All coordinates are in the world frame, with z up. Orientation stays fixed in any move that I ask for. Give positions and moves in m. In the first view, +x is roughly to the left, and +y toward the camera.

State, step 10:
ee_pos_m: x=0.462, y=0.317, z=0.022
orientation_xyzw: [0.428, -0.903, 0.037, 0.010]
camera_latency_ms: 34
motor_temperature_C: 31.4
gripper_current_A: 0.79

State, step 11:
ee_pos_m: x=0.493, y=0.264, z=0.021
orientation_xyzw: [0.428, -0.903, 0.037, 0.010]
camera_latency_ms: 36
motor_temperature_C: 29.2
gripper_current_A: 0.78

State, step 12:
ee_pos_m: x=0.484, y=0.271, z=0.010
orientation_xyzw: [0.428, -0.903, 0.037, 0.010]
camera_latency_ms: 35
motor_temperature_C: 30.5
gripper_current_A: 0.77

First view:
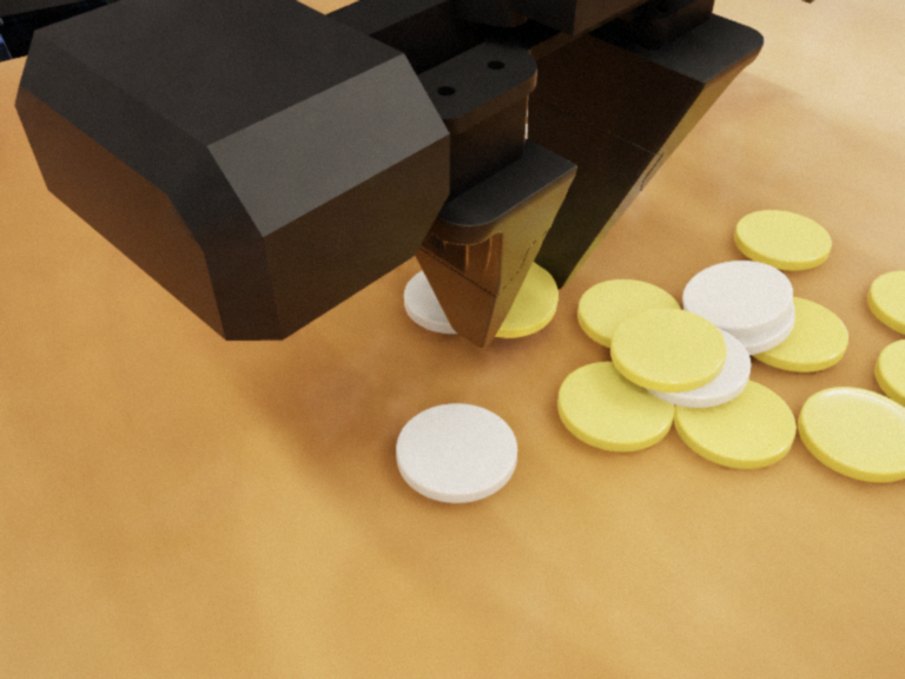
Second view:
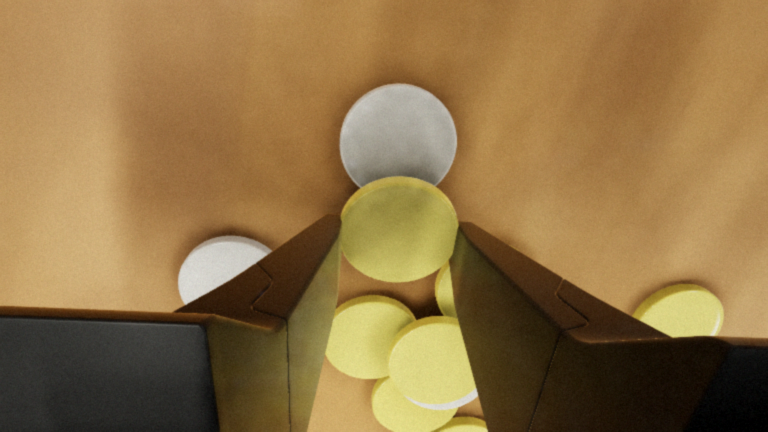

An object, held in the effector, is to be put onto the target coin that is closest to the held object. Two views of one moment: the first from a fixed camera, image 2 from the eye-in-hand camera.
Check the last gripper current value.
0.77 A

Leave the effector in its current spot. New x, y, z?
x=0.484, y=0.271, z=0.010

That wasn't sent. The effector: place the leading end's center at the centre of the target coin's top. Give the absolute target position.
x=0.498, y=0.260, z=0.003
